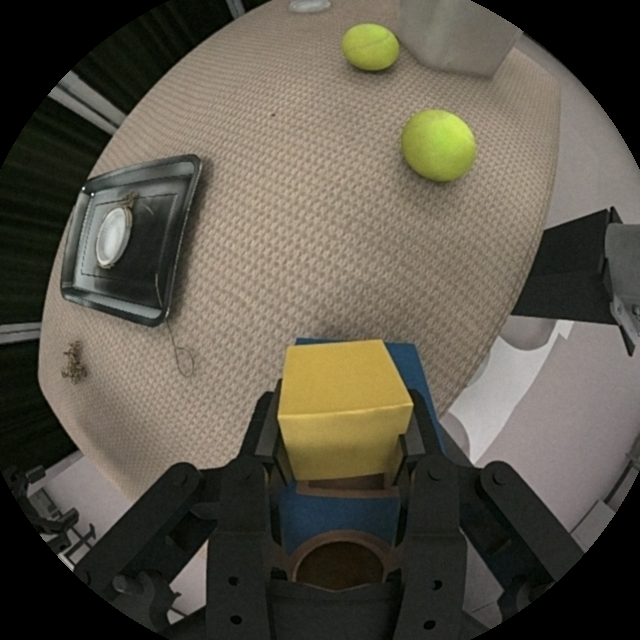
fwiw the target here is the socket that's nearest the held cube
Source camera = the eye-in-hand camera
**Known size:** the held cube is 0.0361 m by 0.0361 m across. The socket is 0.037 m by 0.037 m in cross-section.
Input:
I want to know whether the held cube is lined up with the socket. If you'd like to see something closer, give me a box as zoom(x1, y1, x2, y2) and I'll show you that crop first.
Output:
zoom(210, 320, 400, 510)
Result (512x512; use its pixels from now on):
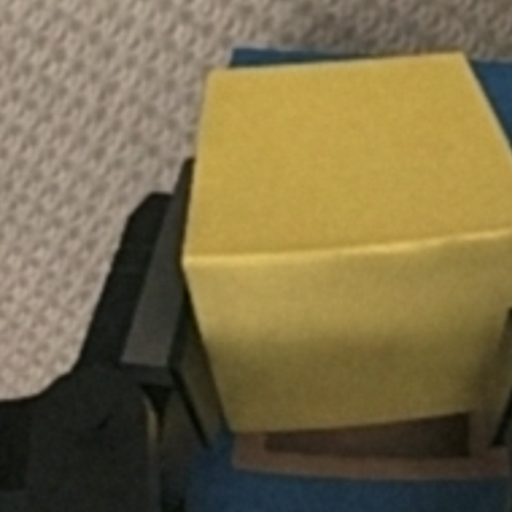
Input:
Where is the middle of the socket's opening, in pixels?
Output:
[379, 358]
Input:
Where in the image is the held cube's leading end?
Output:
[352, 324]
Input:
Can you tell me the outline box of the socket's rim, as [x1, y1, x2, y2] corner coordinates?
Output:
[257, 265, 492, 457]
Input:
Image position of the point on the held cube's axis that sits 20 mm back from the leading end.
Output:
[352, 234]
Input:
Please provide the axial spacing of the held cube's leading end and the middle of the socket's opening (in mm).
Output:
15
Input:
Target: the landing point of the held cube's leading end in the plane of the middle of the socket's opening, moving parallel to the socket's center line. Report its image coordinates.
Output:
[346, 364]
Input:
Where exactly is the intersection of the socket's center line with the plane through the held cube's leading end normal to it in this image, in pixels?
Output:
[389, 317]
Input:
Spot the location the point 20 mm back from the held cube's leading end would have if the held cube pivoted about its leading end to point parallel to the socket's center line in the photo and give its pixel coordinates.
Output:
[363, 250]
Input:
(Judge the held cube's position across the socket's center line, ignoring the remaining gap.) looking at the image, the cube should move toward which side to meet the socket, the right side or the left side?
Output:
the right side
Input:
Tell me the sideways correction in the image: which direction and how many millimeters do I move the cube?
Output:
Right, 5 mm
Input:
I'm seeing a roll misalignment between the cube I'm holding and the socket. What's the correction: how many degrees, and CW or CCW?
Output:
8° CW
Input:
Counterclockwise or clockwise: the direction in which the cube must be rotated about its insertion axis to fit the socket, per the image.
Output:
clockwise
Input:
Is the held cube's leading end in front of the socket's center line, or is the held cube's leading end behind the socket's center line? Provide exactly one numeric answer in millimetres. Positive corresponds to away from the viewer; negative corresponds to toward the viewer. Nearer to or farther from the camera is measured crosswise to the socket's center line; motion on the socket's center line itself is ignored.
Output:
-2
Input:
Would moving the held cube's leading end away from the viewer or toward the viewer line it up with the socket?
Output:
away
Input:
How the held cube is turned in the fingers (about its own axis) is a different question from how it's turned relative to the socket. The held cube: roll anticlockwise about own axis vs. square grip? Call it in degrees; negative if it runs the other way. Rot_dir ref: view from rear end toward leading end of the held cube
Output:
6
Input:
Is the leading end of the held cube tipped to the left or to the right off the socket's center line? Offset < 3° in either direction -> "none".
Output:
right
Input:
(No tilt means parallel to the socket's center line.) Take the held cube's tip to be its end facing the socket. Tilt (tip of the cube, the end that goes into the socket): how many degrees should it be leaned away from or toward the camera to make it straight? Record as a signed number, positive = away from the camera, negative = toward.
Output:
7°
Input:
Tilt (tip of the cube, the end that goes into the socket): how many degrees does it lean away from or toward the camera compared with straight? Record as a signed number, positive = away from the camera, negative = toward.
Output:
-7°
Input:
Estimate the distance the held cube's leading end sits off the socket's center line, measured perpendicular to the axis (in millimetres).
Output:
6
